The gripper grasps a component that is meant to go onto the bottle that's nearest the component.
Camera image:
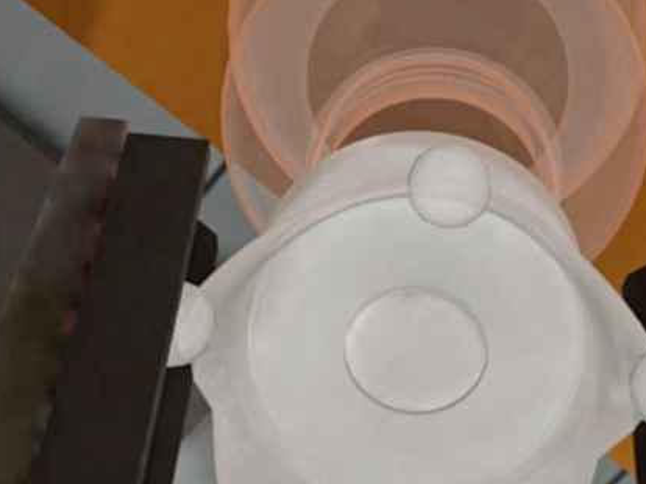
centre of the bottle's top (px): [430, 202]
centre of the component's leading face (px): [418, 287]
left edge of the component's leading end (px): [253, 279]
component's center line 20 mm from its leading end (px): [414, 378]
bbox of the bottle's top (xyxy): [306, 85, 556, 315]
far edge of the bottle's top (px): [424, 317]
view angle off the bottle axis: 23°
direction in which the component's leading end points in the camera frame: [0.01, -0.23, 0.97]
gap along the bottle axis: 31.7 mm
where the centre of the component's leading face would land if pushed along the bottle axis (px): [424, 185]
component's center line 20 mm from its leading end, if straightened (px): [412, 382]

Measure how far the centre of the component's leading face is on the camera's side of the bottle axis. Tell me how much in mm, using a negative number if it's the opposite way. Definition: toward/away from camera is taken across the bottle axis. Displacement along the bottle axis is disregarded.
+2.7

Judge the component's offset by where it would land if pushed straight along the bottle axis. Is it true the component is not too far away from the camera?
Yes

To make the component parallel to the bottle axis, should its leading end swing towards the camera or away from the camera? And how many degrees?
1° towards

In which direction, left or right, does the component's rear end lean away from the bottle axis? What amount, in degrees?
1° right

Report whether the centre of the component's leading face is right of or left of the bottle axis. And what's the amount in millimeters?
1.0 mm left

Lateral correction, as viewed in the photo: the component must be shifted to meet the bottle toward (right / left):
Right
